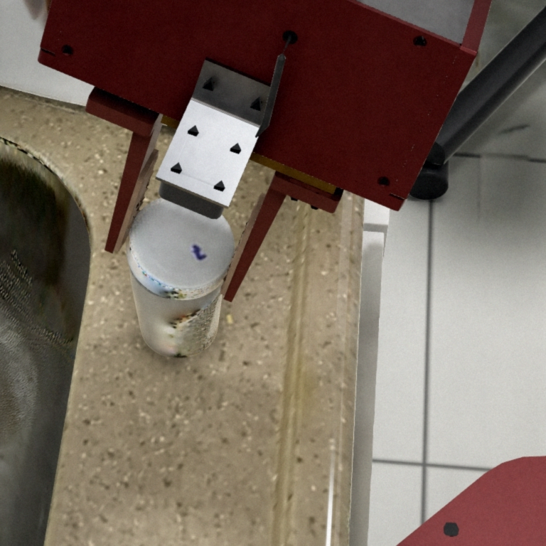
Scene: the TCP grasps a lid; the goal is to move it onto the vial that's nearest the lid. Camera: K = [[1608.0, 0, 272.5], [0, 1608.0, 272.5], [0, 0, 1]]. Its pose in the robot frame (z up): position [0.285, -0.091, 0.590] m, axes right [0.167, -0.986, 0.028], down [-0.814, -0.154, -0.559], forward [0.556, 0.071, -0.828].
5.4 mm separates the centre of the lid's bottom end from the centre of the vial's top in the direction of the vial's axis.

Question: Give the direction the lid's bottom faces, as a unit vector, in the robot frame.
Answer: [0.10, 0.19, -0.98]
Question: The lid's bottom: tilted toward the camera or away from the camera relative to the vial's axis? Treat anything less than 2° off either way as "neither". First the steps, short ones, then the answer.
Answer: Bottom at [178, 252]
10 mm back along its center line: [182, 241]
If it were straight, that would be at [178, 238]
The difference has a component of 3.0 px toward the camera
At about 2.06 px/mm, that's 3.0 / 2.06 = 1.5 mm
Its back end leans asin(1.5 / 10) = 9° that way, so its bottom points away from the camera
So: Away
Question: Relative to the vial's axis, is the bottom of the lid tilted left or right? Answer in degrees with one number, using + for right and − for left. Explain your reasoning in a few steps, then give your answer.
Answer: Bottom at [178, 252]
10 mm back along its center line: [182, 241]
If it were straight, that would be at [178, 238]
The difference has a component of 4.1 px right
At about 2.52 px/mm, that's 4.1 / 2.52 = 1.6 mm
Its back end leans asin(1.6 / 10) = 9° that way, so its bottom points left
So: -9
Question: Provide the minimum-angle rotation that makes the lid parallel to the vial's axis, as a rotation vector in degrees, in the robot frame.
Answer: [-11, 6, 0]
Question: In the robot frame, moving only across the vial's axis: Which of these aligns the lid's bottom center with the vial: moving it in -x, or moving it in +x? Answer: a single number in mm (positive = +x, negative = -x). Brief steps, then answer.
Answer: Move right ≈ -0.8 mm, along [0.23, -0.97, 0.00]
Move away from the camera ≈ 0.7 mm, along [0.97, 0.23, 0.00]
x: -0.8 × 0.23 + 0.7 × 0.97 = 0.5 mm
So: 0.5
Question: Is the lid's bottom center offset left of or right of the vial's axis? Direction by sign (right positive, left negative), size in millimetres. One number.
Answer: 0.8
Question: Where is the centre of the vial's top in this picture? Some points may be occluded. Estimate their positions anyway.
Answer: [176, 258]
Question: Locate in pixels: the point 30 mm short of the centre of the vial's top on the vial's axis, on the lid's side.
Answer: [175, 215]
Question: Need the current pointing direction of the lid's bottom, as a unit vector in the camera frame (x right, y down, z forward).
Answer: [-0.20, 0.43, 0.88]
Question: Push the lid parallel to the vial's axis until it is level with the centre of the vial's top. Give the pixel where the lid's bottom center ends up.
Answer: [179, 260]
